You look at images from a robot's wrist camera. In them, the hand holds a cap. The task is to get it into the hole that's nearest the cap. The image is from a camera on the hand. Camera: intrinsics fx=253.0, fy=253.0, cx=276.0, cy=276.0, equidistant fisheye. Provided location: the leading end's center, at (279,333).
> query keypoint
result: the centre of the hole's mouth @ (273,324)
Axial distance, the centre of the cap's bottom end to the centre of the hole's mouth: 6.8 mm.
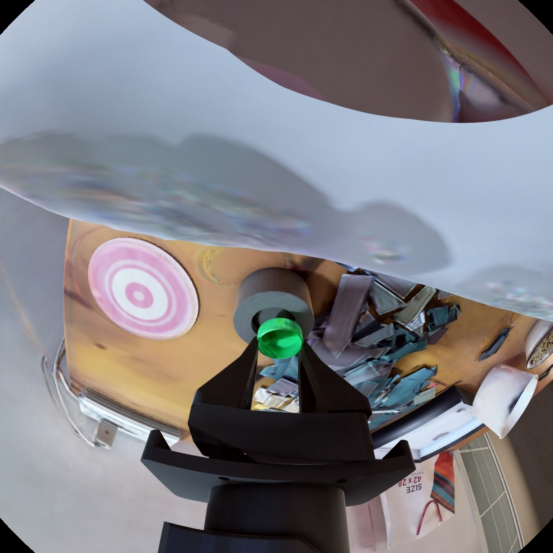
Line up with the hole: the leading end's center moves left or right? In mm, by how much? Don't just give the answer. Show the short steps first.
Leading end at (279,333), hole at (273,324)
Gap along the axis ≈ 6.8 mm
Pushed straight in, it lands at (279,326)
Its miss has a component of 5.8 px right
Scale that way ≈ 1.45 px/mm
Offset = 5.8 / 1.45 = 4.0 mm
Answer: left, 4.0 mm
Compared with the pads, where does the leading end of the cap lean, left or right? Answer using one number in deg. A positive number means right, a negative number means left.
-2
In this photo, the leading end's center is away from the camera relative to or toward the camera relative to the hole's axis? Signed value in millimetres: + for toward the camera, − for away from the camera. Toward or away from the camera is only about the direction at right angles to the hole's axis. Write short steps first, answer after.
Leading end at (279,333), hole at (273,324)
Gap along the axis ≈ 6.8 mm
Pushed straight in, it lands at (279,326)
Its miss has a component of 1.6 px away from the camera
Scale that way ≈ 1.04 px/mm
Offset = 1.6 / 1.04 = 1.5 mm
Answer: -1.5
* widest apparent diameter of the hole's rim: 45 px
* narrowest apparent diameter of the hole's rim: 33 px
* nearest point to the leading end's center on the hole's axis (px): (273,331)
